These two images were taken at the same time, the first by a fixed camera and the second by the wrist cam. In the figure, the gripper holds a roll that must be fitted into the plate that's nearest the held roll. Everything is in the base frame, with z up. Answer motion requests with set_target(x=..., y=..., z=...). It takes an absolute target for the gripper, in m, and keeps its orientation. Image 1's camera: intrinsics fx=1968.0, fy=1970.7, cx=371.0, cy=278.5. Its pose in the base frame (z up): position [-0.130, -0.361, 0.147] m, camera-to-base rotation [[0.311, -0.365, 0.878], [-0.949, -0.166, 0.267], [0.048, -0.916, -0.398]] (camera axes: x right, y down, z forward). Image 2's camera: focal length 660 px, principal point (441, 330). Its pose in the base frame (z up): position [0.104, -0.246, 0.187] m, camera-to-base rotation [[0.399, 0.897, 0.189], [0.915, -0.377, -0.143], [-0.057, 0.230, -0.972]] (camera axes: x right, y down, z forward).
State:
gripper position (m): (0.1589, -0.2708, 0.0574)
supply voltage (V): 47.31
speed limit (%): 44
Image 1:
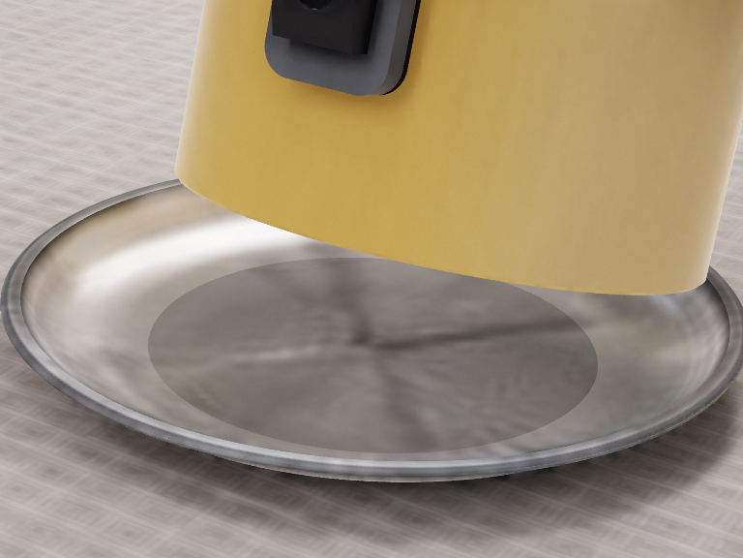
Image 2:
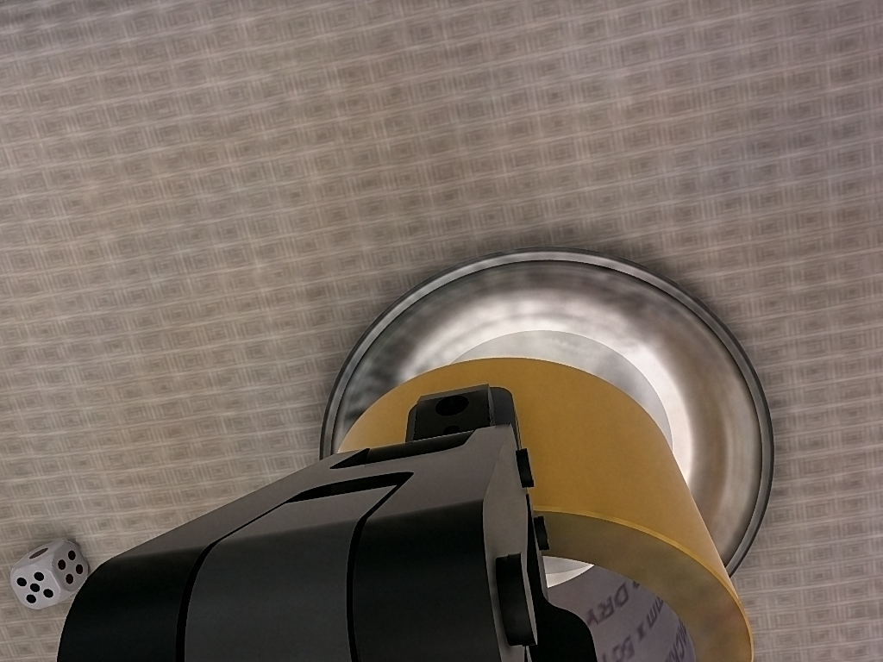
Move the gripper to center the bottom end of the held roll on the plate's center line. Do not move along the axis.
set_target(x=0.1629, y=-0.2584, z=0.0574)

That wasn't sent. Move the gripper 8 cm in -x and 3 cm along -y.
set_target(x=0.0789, y=-0.3008, z=0.0574)
